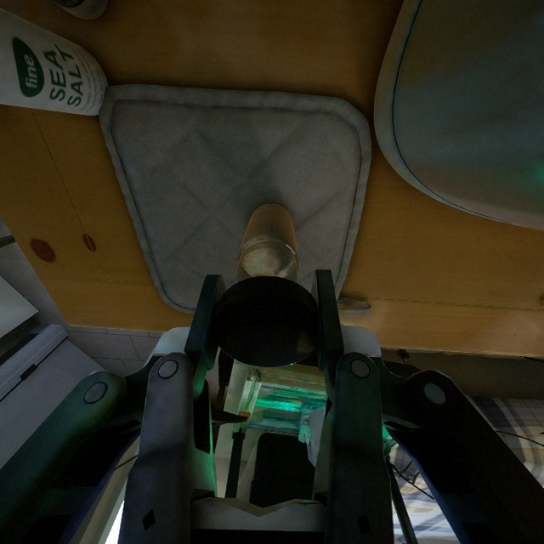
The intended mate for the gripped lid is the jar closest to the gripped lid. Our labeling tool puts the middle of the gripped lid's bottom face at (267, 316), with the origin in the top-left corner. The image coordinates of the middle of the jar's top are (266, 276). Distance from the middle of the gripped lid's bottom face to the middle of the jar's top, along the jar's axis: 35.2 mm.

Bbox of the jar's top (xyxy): [236, 248, 297, 300]
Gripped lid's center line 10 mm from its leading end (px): (266, 334)
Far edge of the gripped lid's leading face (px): (264, 347)
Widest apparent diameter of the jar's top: 62 px
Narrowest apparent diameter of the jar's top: 52 px
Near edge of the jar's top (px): (269, 248)
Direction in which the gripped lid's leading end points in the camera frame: [0.02, -0.56, 0.83]
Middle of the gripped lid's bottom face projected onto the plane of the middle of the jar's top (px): (271, 273)
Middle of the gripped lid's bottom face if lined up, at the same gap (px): (262, 319)
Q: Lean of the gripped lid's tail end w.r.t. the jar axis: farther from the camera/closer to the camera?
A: Farther
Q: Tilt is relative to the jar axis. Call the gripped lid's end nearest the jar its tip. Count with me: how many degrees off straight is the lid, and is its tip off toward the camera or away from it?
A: 3 degrees, toward the camera.
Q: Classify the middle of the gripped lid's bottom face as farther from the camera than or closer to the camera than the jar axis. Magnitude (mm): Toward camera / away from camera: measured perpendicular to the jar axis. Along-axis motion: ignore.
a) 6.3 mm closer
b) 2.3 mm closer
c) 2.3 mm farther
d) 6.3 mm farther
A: b
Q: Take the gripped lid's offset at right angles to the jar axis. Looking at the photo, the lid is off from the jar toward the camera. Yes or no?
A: Yes
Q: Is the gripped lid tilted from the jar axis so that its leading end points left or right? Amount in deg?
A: Left, 1°
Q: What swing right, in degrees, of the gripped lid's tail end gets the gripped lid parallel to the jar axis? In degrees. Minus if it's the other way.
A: -1
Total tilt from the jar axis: 3°
